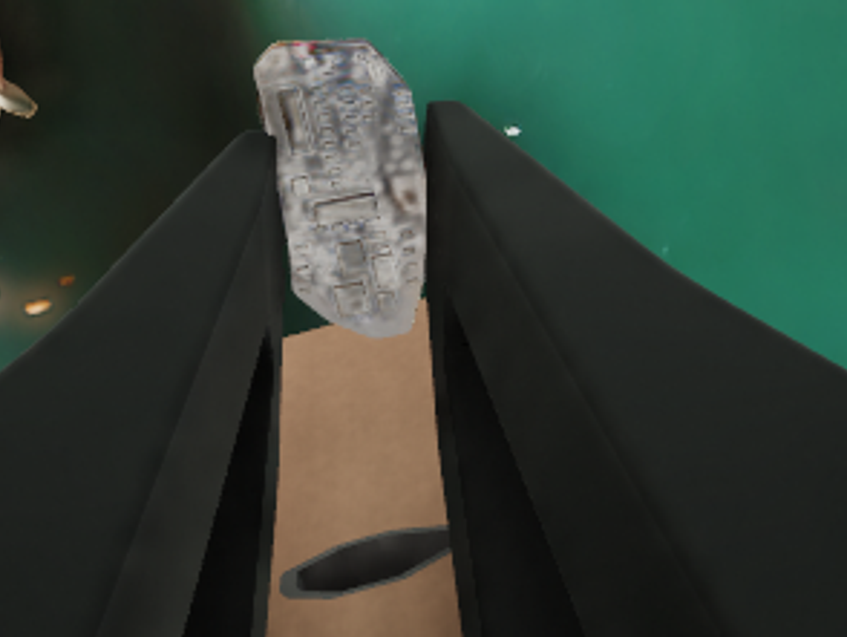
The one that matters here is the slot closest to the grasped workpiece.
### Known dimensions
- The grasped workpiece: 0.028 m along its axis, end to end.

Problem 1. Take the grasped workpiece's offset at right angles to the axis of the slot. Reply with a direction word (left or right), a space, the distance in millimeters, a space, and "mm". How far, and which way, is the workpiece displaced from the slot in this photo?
right 7.9 mm
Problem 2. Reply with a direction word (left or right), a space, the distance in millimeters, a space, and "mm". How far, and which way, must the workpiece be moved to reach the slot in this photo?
left 7.9 mm
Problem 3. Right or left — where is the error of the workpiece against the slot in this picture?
Right
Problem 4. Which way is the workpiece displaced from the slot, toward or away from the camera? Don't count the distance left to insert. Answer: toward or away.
away
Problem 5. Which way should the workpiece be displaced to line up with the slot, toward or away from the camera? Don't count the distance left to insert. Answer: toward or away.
toward
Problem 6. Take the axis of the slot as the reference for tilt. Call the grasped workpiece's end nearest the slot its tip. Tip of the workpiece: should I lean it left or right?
Right.
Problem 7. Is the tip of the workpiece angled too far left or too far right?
Too far left
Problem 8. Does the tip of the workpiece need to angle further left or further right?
Further right
